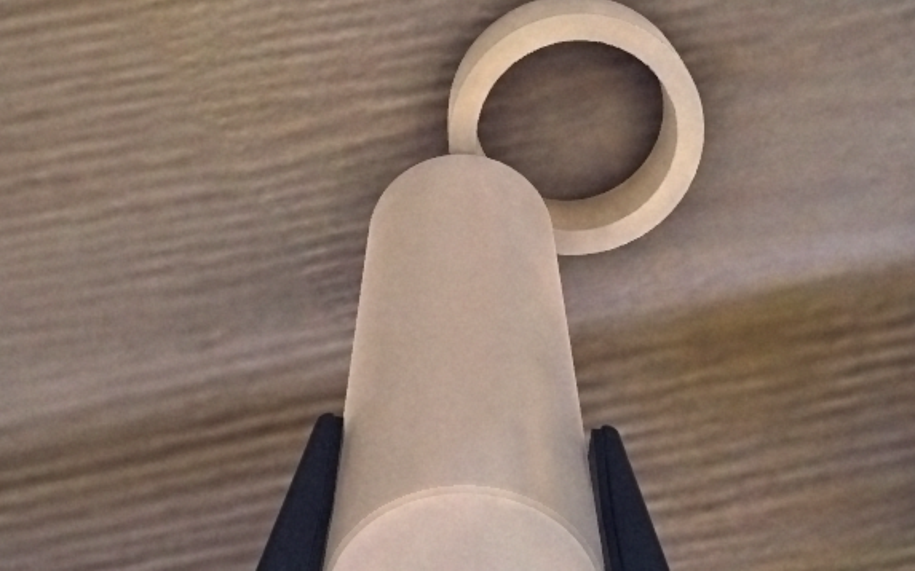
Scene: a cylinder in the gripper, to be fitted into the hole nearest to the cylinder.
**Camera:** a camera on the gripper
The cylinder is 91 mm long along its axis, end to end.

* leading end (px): (460, 239)
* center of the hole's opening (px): (576, 138)
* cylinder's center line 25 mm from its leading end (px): (461, 310)
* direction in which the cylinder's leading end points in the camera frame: [0.00, -0.39, 0.92]
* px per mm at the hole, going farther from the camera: 5.8
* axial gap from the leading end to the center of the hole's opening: 3.3 mm
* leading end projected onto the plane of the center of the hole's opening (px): (460, 232)
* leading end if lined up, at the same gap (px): (578, 144)

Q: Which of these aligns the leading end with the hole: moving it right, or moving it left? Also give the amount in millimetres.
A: 21.2 mm right

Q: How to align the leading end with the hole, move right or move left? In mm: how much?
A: 21.2 mm right

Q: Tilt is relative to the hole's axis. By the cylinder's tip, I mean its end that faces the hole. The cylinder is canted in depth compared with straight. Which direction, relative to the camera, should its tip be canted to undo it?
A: Away from the camera

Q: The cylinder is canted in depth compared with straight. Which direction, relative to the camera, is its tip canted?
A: Toward the camera

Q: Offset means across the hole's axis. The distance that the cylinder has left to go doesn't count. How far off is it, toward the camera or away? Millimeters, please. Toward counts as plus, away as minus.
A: -13.4 mm
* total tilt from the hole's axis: 3°
